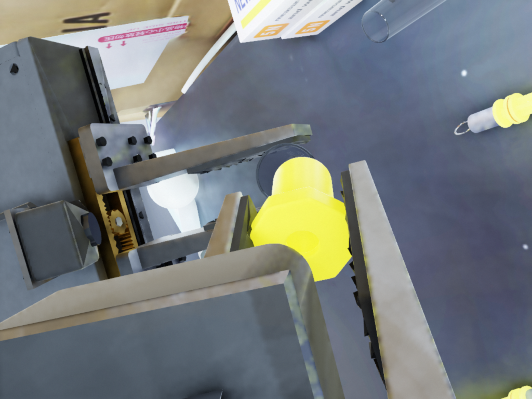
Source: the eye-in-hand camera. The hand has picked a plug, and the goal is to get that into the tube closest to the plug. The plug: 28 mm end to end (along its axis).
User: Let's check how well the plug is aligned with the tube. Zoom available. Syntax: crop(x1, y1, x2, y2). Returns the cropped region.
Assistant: crop(210, 130, 380, 300)
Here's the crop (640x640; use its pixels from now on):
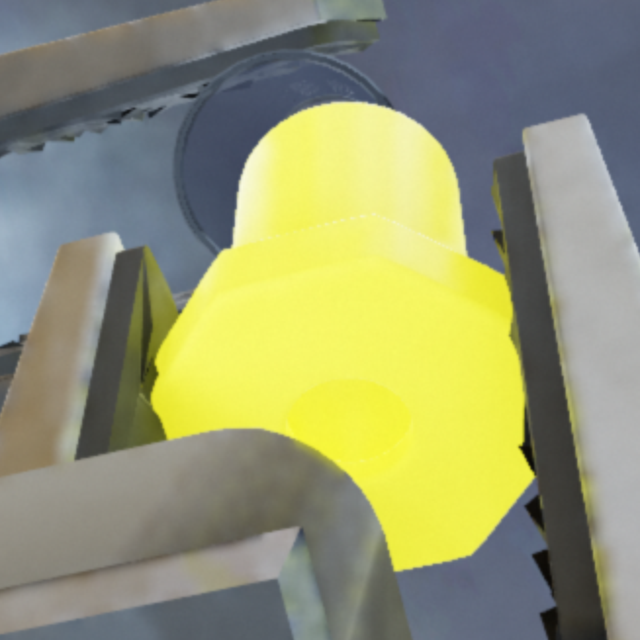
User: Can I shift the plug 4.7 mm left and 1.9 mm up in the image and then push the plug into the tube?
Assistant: No. Swing the plug's back end 28.2 deg up in the image, pivoting on its leading end. Then make that move, and push it straight in.
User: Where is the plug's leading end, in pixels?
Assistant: (348, 197)
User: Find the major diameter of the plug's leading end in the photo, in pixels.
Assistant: 219
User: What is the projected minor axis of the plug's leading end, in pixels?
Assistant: 189
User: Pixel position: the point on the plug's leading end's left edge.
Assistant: (238, 197)
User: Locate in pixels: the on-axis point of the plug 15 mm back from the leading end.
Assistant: (348, 309)
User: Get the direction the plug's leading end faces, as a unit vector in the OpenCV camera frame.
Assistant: [0.06, -0.53, 0.85]
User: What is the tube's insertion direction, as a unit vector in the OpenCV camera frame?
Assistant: [0.09, -0.06, 0.99]
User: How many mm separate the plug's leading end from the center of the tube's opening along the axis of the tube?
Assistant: Hard to tell from nearly end-on: probably 3 to 19 mm. A look from the side would settle it.
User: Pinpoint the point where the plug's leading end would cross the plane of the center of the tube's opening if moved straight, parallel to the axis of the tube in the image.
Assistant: (350, 192)
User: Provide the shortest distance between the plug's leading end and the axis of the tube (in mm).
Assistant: 5.1
